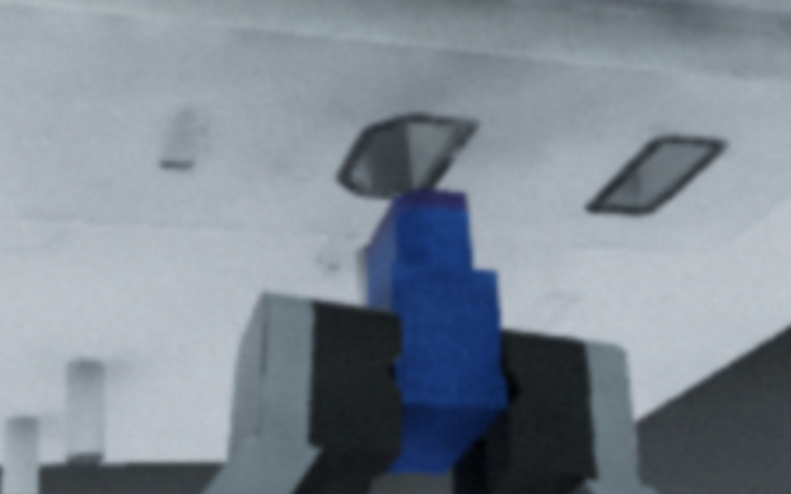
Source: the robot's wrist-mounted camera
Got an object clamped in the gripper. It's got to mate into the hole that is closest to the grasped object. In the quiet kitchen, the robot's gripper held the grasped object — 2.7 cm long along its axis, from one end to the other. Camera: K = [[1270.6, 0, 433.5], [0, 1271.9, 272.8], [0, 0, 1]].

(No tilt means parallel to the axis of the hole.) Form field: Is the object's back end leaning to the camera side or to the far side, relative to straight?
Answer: The back end leans 6° to the camera side.
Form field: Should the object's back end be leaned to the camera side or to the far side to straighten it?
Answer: The back end should be leaned 6° to the far side.
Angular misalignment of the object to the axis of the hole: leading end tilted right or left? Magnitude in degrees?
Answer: Right, 1°
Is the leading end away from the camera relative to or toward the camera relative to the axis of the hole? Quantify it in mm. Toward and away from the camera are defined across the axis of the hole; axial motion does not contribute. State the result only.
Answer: Toward, 7.2 mm
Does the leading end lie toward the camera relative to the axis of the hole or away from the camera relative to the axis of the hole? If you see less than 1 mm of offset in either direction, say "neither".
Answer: Toward
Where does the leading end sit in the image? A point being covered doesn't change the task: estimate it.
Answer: (410, 226)
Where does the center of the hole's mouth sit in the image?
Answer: (401, 158)
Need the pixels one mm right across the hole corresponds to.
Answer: 7.8
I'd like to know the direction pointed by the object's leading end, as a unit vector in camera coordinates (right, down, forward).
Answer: [-0.08, -0.88, 0.46]
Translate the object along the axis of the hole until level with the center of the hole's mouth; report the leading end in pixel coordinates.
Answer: (401, 131)
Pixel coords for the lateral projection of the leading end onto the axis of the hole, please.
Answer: (410, 250)
